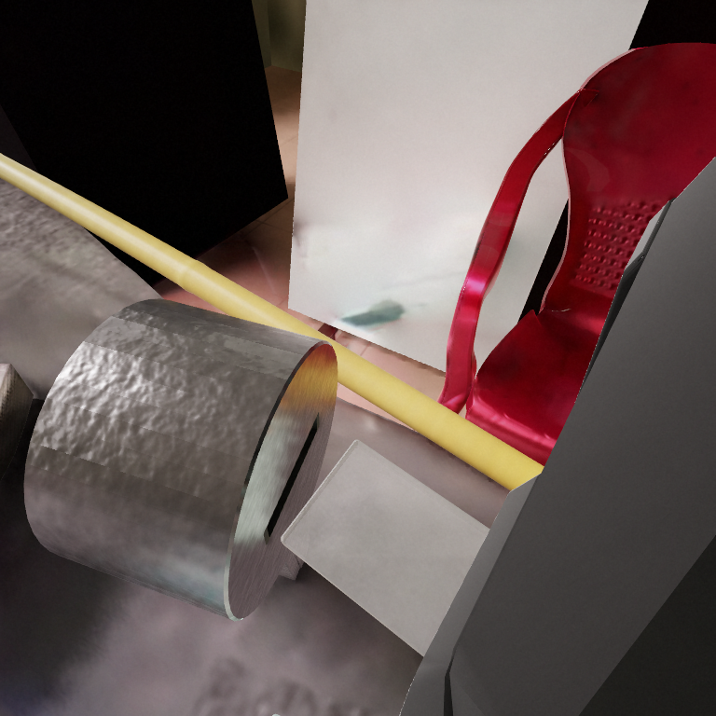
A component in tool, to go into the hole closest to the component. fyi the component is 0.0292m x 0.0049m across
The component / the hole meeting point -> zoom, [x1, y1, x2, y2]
[160, 310, 490, 640]
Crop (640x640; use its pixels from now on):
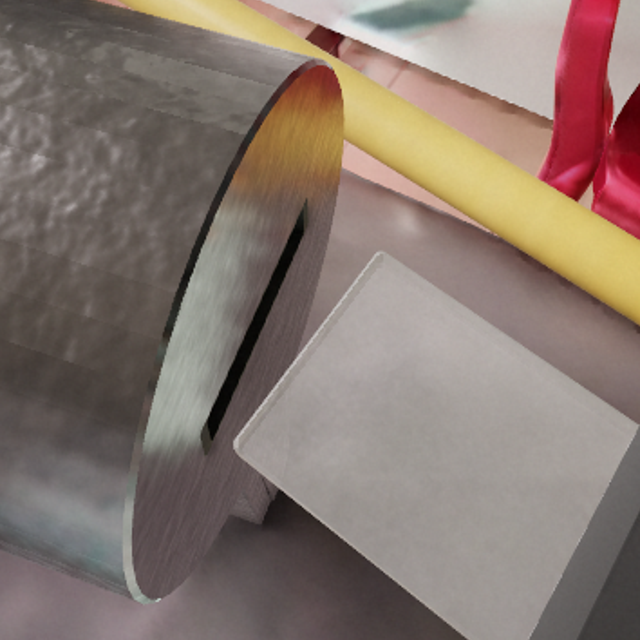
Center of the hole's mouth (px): (260, 317)
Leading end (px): (309, 346)
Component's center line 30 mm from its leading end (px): (520, 501)
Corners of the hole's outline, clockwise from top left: (303, 207), (303, 233), (211, 443), (206, 421)
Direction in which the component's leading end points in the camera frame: [-0.81, -0.51, 0.29]
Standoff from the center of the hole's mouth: 7.1 mm
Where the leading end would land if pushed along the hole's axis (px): (255, 329)
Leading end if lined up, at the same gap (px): (314, 334)
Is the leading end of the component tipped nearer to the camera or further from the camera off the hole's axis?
Further
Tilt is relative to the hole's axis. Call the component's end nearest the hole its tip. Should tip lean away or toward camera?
toward
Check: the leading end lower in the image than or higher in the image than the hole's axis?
Lower
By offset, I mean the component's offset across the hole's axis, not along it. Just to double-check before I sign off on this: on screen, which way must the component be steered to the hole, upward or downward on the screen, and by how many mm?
Upward, 1.5 mm
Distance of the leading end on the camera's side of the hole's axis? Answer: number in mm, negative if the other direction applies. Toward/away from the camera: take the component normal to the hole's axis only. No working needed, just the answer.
0.5
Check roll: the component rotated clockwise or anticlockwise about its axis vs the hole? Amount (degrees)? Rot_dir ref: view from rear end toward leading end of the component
Anticlockwise, 11.0 degrees
